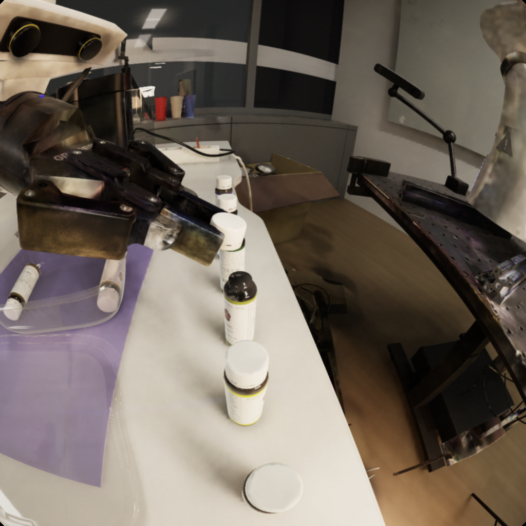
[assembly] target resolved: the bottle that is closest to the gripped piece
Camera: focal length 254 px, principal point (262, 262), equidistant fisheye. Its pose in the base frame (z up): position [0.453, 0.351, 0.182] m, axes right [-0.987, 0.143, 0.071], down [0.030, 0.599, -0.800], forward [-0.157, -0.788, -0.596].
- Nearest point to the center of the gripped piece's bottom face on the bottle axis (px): (241, 239)
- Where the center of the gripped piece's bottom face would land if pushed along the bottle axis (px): (225, 279)
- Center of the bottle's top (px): (240, 278)

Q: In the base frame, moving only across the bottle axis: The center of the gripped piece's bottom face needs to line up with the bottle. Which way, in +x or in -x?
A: -x

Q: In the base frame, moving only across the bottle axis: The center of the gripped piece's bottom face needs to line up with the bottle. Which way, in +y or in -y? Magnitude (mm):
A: -y, 0.3 mm

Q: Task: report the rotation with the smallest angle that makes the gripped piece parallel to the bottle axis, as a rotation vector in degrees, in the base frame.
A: [1, 12, 0]
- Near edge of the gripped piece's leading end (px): (223, 250)

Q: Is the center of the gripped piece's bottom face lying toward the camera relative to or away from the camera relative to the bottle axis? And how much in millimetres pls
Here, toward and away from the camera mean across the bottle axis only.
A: Toward, 0.8 mm

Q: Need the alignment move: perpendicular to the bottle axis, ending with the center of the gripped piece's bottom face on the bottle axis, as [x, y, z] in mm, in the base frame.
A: [-10.2, -0.3, 0.0]

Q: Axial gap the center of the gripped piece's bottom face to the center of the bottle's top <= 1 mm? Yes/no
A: No
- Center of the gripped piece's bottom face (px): (224, 240)
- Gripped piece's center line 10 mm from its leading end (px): (228, 226)
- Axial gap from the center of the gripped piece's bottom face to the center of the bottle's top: 30.6 mm
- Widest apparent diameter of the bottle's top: 24 px
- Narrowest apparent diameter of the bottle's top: 15 px
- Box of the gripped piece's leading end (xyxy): [207, 230, 241, 250]

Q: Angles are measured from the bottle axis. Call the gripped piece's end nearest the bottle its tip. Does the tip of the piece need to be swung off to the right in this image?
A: Yes.

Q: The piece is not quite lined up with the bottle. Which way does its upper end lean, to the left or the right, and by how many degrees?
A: To the right, 12°
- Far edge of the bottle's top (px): (240, 270)
